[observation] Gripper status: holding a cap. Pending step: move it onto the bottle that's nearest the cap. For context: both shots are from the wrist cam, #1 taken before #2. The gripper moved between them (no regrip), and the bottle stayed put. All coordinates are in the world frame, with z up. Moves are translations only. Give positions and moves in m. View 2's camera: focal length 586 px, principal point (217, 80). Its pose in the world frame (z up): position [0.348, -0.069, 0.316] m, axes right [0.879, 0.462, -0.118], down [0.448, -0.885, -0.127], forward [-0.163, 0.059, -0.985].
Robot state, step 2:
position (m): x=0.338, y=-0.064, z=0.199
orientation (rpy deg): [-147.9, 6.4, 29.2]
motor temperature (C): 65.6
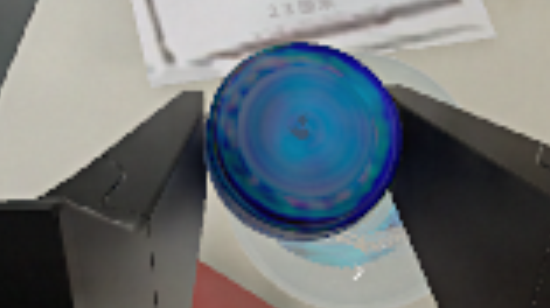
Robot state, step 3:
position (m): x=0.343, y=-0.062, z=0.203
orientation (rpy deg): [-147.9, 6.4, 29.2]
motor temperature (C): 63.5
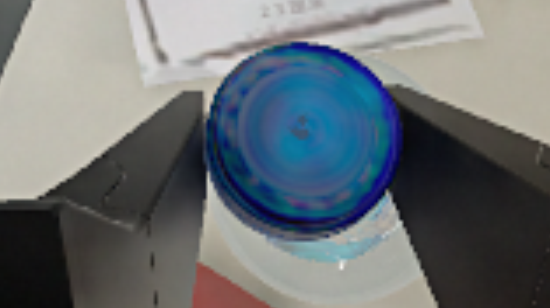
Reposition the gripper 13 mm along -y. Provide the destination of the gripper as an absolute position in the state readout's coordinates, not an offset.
x=0.343, y=-0.075, z=0.203
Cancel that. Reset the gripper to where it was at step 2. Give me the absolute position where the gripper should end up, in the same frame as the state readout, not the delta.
x=0.338, y=-0.064, z=0.199
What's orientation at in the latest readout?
[-147.9, 6.4, 29.2]
